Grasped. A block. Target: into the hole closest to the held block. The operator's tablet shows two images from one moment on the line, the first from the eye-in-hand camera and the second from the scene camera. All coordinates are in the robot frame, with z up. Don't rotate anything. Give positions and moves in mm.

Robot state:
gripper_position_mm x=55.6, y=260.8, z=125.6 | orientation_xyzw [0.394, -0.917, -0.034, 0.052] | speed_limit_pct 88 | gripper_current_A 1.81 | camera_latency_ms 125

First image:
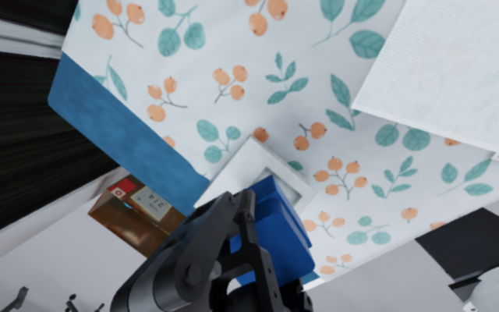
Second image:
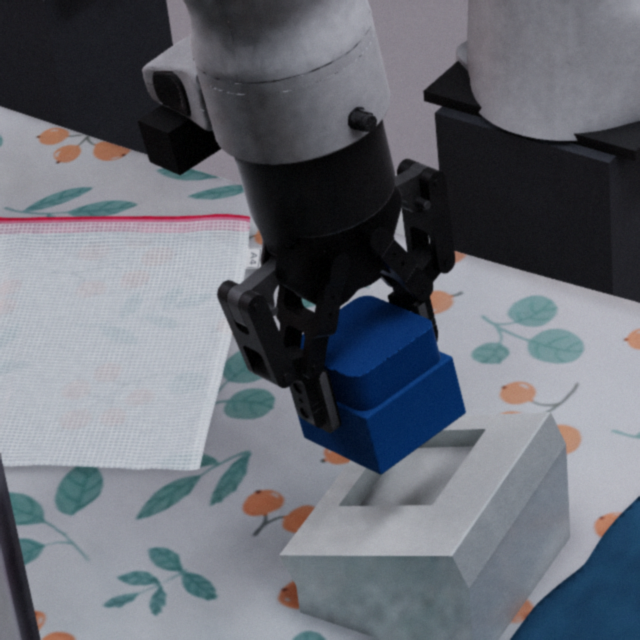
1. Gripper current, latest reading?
1.81 A
